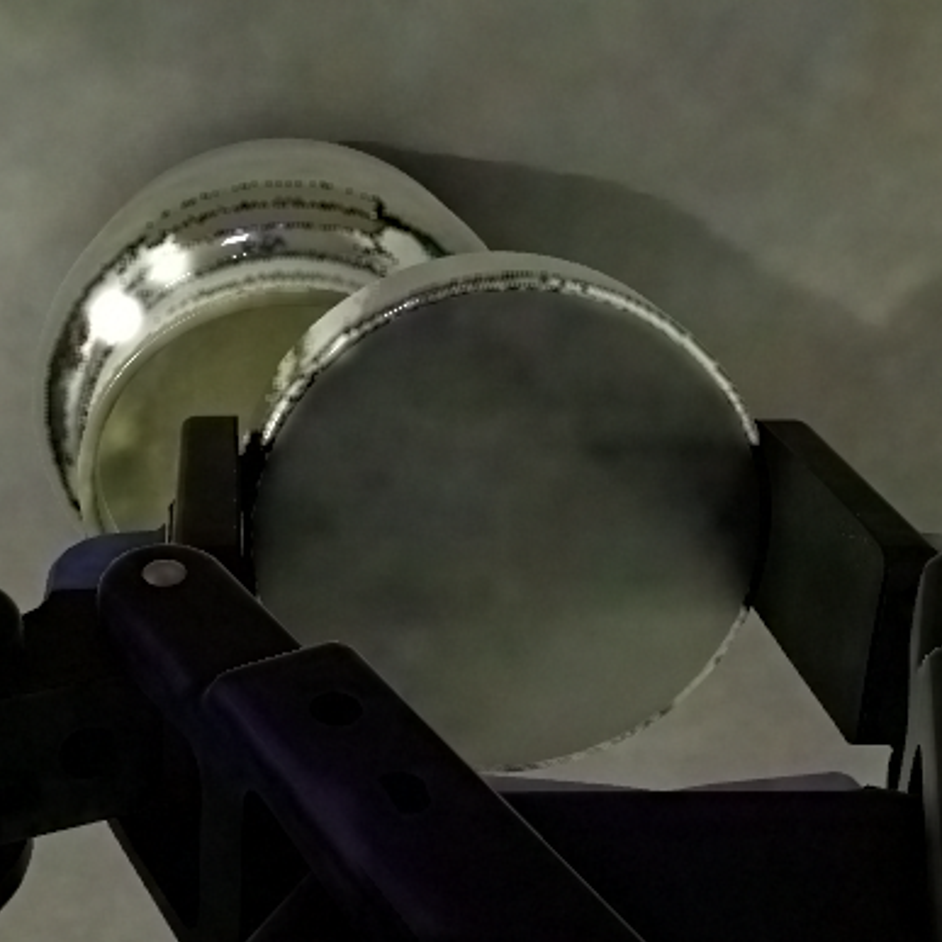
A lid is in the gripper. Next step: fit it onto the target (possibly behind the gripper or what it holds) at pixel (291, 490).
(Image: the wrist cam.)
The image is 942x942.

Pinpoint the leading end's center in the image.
(485, 496)
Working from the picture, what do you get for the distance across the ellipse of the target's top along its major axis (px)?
430 px
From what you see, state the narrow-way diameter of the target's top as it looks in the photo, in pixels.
377 px
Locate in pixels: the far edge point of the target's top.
(330, 664)
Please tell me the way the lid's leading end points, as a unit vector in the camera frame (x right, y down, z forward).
[-0.02, -0.24, 0.97]
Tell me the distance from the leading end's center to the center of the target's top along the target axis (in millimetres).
19.6 mm
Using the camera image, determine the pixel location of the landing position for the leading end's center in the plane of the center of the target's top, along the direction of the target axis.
(462, 426)
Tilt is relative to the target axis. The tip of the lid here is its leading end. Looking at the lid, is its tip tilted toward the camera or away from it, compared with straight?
away
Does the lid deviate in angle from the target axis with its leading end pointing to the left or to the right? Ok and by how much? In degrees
Left, 2 degrees
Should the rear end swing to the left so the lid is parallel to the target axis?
Yes
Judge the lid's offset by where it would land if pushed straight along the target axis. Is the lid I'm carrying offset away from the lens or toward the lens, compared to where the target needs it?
It's offset toward the lens.
